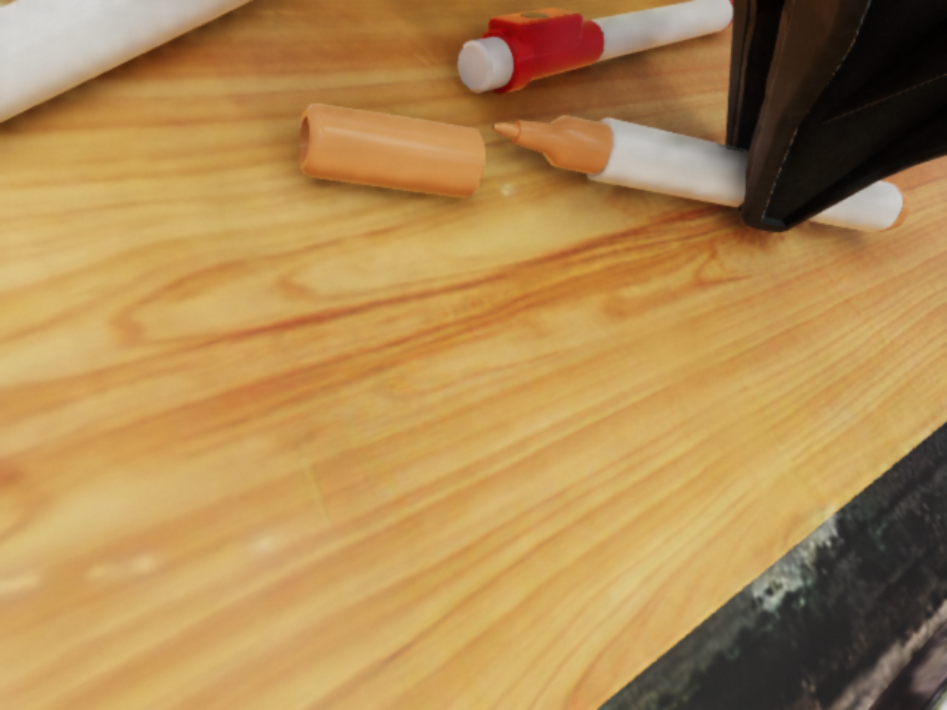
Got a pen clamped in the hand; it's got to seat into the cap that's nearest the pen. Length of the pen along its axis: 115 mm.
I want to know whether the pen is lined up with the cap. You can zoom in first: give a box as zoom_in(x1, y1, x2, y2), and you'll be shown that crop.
zoom_in(410, 0, 660, 250)
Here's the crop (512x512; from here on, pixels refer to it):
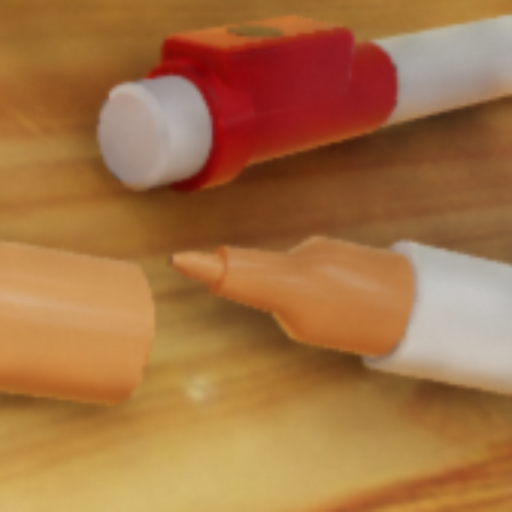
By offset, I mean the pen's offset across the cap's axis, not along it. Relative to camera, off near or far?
Far
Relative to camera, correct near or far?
Near
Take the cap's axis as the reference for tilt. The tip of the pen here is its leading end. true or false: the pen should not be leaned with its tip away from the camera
true
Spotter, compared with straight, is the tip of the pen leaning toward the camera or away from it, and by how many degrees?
Away from the camera, 3°
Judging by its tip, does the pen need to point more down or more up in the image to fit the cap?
down
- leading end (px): (170, 260)
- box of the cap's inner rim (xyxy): [100, 274, 152, 395]
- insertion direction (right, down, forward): [-0.90, -0.01, -0.44]
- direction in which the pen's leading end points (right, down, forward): [-0.92, -0.06, -0.40]
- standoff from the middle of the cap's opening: 5.5 mm
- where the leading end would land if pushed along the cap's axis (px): (118, 251)
